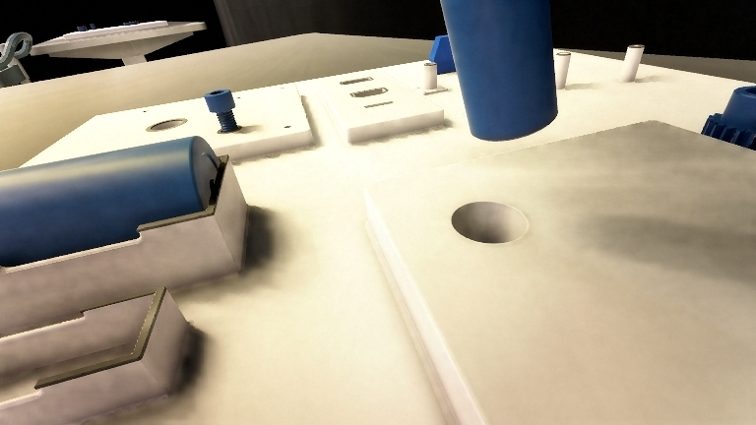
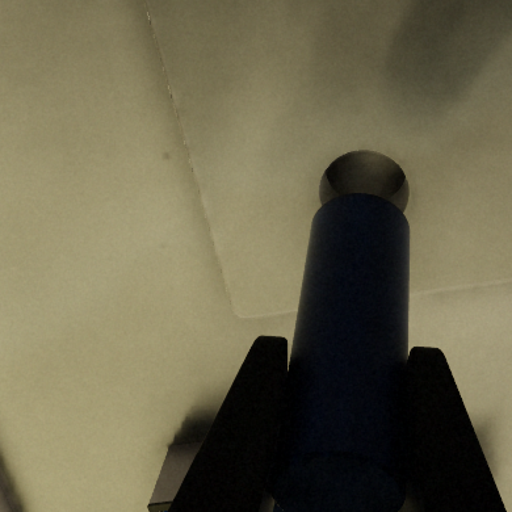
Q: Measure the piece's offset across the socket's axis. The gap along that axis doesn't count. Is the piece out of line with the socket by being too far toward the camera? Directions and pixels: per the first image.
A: No
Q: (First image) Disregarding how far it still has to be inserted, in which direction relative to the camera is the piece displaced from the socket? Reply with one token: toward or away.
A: away
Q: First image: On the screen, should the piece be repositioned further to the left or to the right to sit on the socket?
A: It should be repositioned further to the left.
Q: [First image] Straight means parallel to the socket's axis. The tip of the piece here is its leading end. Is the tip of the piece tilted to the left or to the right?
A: The tip is tilted to the right.
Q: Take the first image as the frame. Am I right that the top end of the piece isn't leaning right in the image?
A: Yes
